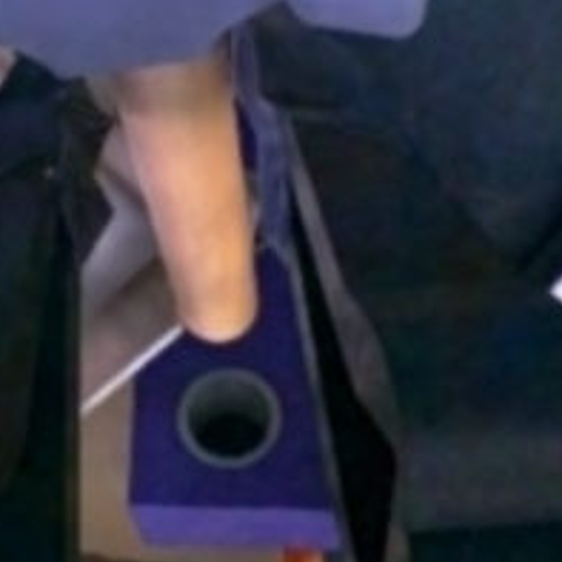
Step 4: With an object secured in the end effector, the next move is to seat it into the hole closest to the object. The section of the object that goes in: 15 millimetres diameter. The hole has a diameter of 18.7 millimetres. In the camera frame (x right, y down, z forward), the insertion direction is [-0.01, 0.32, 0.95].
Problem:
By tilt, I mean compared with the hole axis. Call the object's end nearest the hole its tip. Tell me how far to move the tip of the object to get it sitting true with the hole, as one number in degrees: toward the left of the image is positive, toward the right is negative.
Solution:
3°

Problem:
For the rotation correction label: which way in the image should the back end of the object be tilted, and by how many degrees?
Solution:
Right, 3°

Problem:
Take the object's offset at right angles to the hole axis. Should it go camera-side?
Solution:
Yes.

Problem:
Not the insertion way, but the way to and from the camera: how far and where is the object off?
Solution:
7.0 mm too far from the camera

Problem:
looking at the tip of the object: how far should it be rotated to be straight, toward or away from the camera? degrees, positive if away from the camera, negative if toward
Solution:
-2°

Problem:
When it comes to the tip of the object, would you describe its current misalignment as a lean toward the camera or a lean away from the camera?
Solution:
Away
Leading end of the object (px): (219, 305)
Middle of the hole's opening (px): (229, 417)
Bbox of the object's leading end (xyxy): [180, 268, 258, 343]
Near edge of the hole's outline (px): (232, 458)
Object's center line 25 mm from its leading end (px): (208, 263)
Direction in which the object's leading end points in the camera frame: [0.03, 0.28, 0.96]
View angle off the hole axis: 14°

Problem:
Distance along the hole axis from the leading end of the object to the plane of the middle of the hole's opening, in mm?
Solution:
Unclear when looking along the axis: roughly 30 to 64 mm. A look from the side would help.
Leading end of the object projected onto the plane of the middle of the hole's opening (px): (224, 387)
